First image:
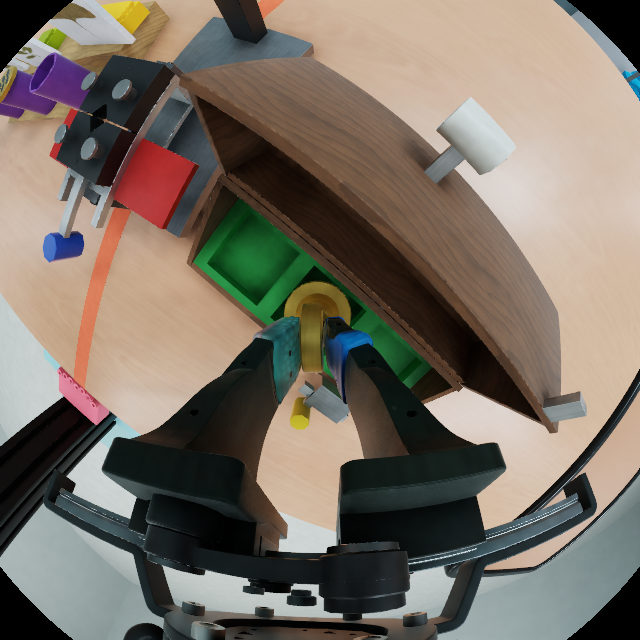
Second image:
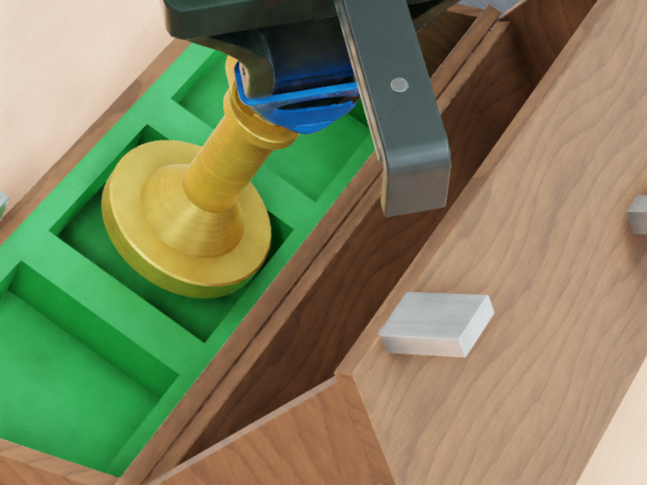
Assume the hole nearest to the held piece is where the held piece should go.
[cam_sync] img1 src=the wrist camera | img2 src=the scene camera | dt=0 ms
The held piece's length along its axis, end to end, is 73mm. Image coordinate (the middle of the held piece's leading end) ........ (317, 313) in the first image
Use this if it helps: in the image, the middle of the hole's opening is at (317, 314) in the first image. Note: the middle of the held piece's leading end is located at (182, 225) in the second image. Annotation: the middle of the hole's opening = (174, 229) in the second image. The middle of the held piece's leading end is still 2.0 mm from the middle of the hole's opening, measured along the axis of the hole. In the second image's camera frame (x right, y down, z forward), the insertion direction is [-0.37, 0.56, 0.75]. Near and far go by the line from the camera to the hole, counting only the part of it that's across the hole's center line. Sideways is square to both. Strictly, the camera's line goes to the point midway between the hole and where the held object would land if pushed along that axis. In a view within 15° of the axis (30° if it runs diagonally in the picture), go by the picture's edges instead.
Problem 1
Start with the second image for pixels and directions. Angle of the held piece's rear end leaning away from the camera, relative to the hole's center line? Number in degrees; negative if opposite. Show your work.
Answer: If it were straight, the held piece would be seen about 40° from end-on
It's seen about 43° from end-on
Its rear end leans 43 - 40 = 3° further from the camera, so its leading end points nearer to the camera
Answer: 3
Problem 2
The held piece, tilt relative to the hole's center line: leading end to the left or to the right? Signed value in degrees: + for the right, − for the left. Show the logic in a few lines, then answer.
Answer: Leading end at (182, 225)
30 mm back along its center line: (236, 149)
If it were straight, that would be at (225, 147)
The difference has a component of 10.6 px to the right
At about 4.59 px/mm, that's 10.6 / 4.59 = 2.3 mm
Its rear end leans asin(2.3 / 30) = 4° that way, so its leading end points to the left
Answer: -4
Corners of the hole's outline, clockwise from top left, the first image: (314, 264), (367, 311), (321, 359), (269, 317)
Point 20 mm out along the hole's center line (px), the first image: (316, 323)
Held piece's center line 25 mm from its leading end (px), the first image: (316, 321)
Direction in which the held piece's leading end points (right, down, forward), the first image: [0.03, -0.19, 0.98]
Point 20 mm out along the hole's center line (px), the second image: (202, 179)
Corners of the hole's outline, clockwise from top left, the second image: (146, 122), (295, 229), (204, 344), (46, 230)
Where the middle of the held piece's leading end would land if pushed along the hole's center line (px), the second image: (179, 230)
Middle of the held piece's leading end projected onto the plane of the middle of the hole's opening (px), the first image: (317, 312)
